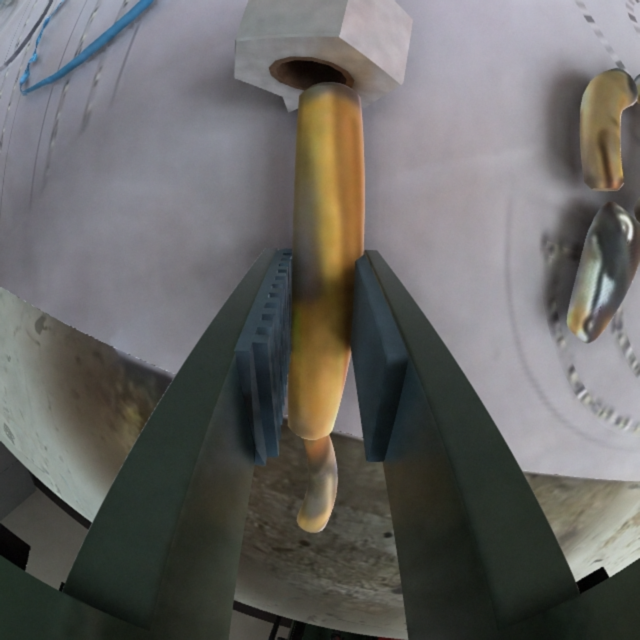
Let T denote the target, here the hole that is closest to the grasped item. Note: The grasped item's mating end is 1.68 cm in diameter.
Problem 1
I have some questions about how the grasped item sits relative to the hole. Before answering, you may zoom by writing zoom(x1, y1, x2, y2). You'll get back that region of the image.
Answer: zoom(140, 0, 520, 380)
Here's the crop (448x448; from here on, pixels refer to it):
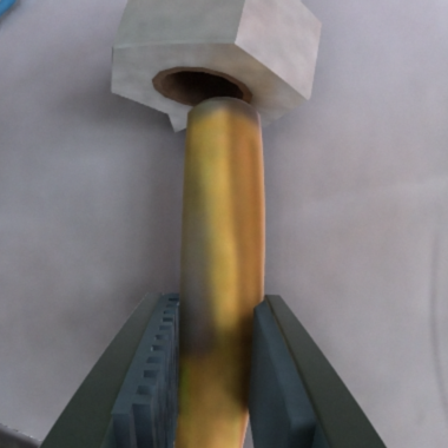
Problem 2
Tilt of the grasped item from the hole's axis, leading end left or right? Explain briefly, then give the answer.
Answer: Leading end at (225, 106)
50 mm back along its center line: (213, 325)
If it were straight, that would be at (184, 321)
The difference has a component of 29.0 px right
At about 4.56 px/mm, that's 29.0 / 4.56 = 6.4 mm
Its rear end leans asin(6.4 / 50) = 7° that way, so its leading end points left
=> Left
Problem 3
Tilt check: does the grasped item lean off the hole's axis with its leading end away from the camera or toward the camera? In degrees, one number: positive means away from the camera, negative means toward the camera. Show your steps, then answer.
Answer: If it were straight, the grasped item would be seen about 66° from end-on
It's seen about 65° from end-on
Its rear end leans 66 - 65 = 1° toward the camera, so its leading end points away from the camera
=> 1
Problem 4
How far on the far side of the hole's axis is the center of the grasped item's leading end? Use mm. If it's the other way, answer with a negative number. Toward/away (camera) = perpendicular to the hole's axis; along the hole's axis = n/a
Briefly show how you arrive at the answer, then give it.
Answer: Leading end at (225, 106), hole at (201, 90)
Gap along the axis ≈ 1.0 mm
Pushed straight in, it lands at (226, 102)
Its miss has a component of 7.7 px away from the camera
Scale that way ≈ 1.8 px/mm
Offset = 7.7 / 1.8 = 4.3 mm
=> 4.3
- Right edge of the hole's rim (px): (243, 98)
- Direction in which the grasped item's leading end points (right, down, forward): [0.05, -0.96, -0.28]
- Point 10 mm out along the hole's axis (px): (192, 130)
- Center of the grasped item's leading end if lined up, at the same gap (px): (201, 93)
